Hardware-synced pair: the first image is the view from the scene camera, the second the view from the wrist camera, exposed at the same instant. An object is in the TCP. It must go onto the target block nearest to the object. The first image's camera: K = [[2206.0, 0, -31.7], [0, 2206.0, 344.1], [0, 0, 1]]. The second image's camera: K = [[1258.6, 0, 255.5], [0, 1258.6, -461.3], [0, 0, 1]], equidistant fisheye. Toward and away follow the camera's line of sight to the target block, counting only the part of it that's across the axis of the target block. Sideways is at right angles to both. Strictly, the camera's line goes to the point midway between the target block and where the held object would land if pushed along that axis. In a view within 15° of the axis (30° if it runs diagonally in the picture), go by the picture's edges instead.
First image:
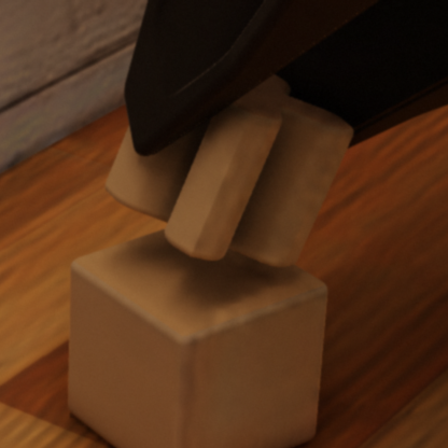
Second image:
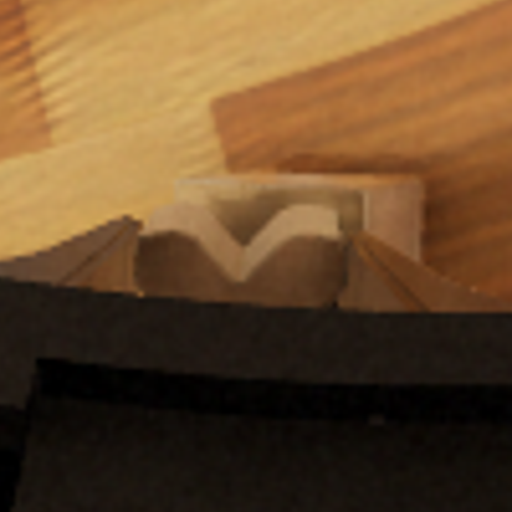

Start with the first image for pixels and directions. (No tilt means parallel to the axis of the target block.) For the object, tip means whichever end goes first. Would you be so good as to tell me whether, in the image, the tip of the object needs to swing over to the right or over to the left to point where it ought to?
It needs to swing 19° over to the right.

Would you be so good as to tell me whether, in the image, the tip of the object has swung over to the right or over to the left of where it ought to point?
It has swung 19° over to the left.

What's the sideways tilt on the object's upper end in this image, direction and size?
Right, 19°

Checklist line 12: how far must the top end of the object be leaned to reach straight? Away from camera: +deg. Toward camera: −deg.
-11°
